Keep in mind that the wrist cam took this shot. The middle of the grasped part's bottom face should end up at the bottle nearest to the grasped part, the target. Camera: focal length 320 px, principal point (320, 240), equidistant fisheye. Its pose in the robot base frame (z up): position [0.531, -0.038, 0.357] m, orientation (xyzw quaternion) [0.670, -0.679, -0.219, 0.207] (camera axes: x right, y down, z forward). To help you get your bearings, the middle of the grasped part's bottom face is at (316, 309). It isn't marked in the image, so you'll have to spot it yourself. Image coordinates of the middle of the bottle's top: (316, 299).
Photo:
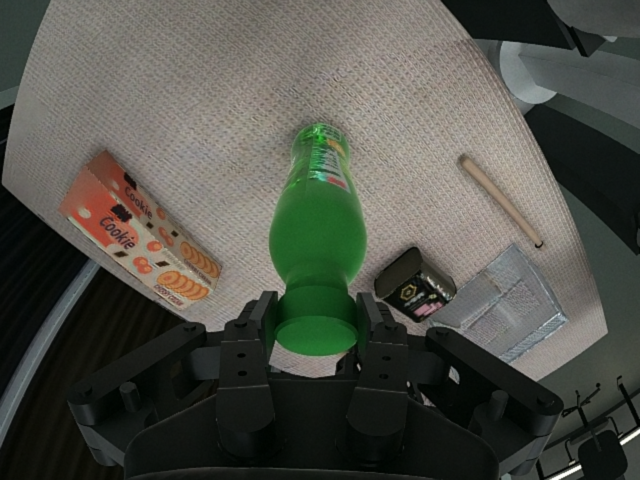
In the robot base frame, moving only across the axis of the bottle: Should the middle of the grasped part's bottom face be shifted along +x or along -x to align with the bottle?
-x
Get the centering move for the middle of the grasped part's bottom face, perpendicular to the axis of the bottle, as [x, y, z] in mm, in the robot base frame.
[-3.2, 0.5, 0.0]
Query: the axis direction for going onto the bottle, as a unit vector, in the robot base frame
[0.00, 0.00, -1.00]
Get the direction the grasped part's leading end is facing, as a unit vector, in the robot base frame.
[0.17, -0.01, -0.99]
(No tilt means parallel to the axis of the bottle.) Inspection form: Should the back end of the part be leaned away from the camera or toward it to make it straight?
The back end should be leaned 10° toward the camera.
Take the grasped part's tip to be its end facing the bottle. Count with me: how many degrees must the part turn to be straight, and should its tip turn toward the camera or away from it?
10 degrees, away from the camera.
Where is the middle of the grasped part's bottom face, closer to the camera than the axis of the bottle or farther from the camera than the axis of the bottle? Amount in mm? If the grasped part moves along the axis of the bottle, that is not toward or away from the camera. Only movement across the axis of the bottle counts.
closer, 3.2 mm
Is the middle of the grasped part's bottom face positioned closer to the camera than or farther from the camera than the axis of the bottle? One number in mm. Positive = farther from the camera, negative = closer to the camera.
-3.2
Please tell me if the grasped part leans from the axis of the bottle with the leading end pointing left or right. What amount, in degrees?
0°
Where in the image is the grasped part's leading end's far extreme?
(316, 328)
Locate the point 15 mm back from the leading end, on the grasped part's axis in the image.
(316, 335)
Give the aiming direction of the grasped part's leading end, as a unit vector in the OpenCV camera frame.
[0.02, -0.71, 0.71]
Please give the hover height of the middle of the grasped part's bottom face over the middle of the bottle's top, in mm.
10.3 mm
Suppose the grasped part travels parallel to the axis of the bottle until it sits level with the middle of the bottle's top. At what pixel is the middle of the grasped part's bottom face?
(317, 295)
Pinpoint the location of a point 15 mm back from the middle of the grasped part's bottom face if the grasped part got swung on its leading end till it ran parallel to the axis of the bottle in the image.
(316, 332)
